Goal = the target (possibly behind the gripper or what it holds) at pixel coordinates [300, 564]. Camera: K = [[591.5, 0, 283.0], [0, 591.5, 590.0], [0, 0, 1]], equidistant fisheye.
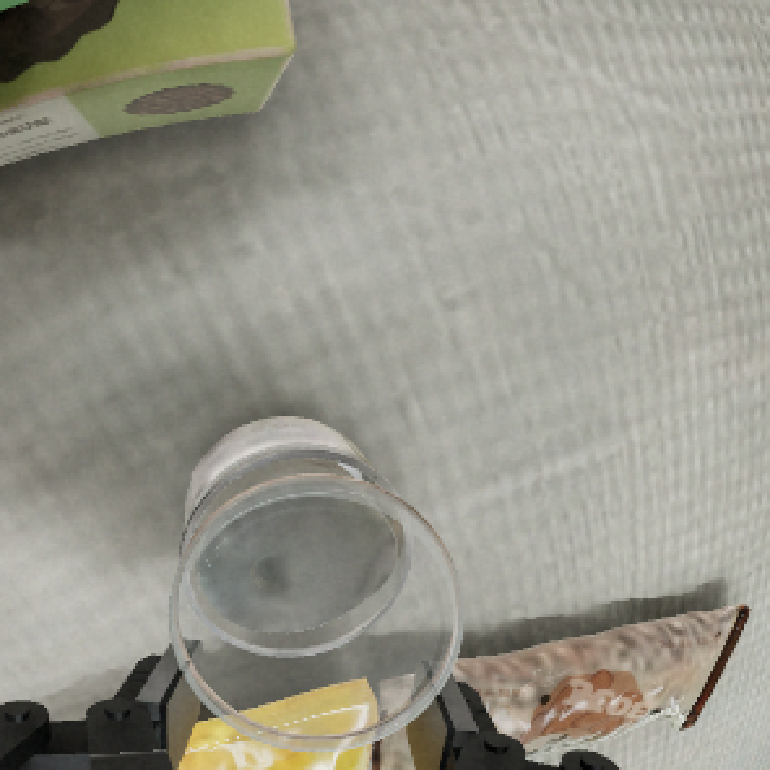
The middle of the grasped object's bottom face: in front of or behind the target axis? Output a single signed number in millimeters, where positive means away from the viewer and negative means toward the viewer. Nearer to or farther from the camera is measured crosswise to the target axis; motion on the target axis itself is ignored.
0.8
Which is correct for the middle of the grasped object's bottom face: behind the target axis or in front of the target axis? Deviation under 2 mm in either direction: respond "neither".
neither
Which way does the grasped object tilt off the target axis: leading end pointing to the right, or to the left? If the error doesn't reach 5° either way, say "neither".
Right
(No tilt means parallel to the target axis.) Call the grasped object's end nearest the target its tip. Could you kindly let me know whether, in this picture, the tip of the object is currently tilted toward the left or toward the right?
The tip is tilted toward the right.
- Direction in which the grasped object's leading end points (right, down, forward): [0.07, -0.36, 0.93]
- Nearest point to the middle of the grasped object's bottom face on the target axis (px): (316, 615)
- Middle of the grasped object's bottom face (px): (316, 618)
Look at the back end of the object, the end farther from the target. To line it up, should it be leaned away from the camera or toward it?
Away
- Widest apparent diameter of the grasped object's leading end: 288 px
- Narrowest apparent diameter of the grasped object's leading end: 264 px
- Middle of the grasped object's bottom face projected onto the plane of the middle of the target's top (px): (299, 567)
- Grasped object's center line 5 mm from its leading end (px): (315, 628)
